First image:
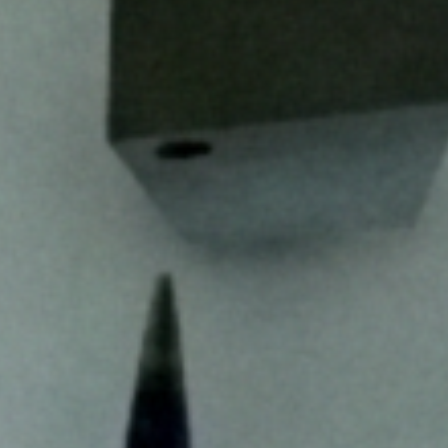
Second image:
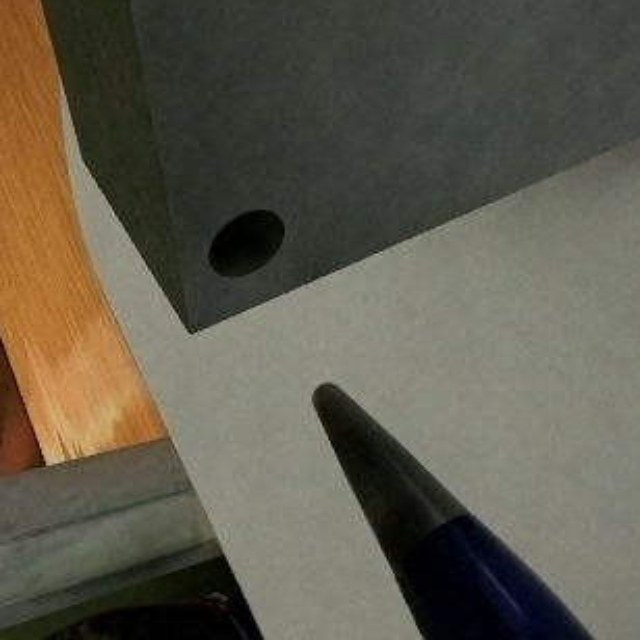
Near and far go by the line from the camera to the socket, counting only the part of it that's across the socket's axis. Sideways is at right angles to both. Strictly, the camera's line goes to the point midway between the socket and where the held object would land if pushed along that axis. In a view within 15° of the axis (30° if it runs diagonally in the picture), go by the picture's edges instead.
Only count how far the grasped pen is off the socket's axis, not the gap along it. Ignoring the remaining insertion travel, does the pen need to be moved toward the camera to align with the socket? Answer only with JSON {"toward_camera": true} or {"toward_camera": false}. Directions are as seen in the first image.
{"toward_camera": false}

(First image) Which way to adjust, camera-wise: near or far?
Far.

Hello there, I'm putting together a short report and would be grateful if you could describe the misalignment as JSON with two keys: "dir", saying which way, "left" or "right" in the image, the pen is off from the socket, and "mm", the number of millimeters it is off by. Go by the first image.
{"dir": "left", "mm": 2.2}

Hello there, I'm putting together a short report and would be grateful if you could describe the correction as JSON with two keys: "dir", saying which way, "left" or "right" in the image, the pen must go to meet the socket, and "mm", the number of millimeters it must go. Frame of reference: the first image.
{"dir": "right", "mm": 2.2}

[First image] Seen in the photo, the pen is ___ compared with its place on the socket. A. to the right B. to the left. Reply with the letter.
B
